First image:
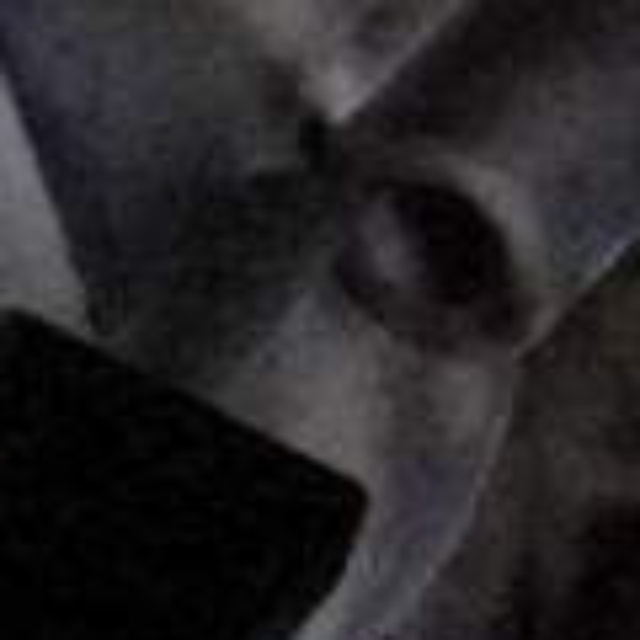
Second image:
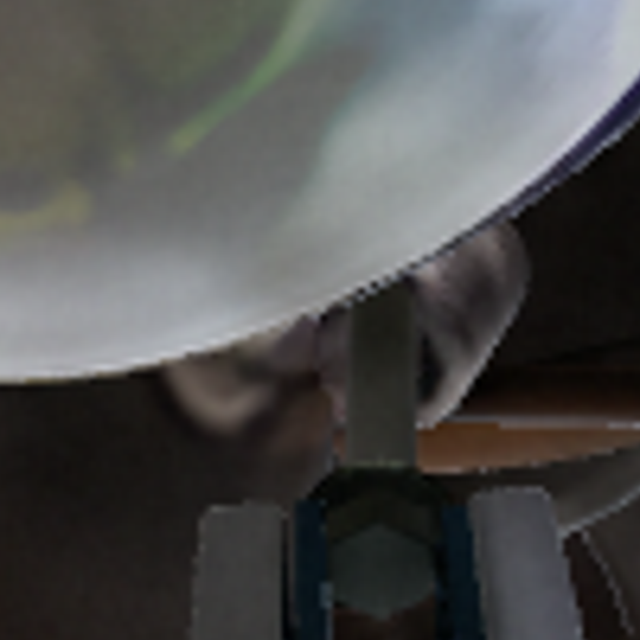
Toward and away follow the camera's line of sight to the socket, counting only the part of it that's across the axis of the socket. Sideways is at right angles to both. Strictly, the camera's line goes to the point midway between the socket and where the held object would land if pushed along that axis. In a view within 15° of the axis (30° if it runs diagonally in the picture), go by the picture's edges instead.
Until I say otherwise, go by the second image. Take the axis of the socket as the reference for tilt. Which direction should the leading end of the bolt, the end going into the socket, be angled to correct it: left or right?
right

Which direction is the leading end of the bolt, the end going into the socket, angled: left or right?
left

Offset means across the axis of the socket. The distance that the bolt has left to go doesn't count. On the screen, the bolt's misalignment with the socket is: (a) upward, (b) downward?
(a) upward

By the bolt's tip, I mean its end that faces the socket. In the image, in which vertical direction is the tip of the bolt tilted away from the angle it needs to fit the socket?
Up

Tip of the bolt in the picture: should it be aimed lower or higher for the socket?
lower

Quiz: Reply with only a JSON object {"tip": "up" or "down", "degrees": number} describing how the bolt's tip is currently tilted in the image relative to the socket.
{"tip": "up", "degrees": 9}
